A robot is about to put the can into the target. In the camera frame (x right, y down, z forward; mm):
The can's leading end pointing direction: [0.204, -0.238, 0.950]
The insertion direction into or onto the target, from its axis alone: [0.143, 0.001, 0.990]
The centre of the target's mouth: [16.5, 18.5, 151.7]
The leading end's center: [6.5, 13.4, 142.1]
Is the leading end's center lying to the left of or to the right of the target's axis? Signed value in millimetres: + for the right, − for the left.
-9
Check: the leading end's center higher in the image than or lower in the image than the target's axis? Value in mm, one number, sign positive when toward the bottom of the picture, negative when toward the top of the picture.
-5
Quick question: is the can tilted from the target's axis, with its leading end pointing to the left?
no
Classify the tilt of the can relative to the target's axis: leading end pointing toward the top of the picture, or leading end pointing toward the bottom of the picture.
up
